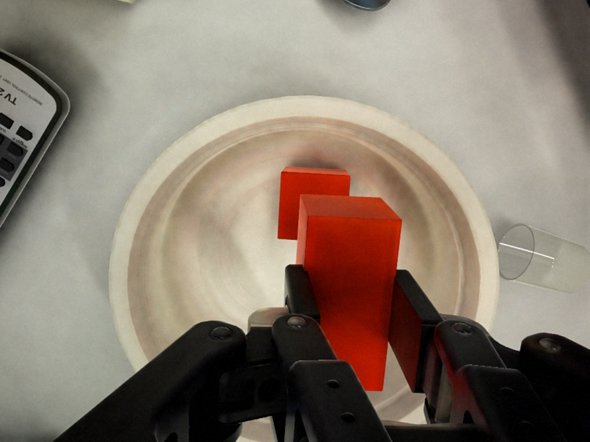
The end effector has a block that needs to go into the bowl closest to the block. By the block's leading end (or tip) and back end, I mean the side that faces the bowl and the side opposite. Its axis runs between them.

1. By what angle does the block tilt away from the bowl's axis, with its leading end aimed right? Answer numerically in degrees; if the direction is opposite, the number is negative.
-1
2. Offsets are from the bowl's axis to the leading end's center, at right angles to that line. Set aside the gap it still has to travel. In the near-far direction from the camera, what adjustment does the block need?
Move it farther from the camera.
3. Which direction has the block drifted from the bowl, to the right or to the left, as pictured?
It has drifted to the right.
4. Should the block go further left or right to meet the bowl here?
left
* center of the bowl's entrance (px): (301, 293)
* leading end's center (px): (333, 273)
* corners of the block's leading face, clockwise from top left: (300, 193), (380, 197), (365, 347), (290, 344)
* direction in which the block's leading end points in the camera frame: [0.01, -0.22, 0.98]
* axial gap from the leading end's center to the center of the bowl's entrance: 8.8 mm
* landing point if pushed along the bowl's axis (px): (330, 265)
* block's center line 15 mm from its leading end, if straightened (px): (339, 289)
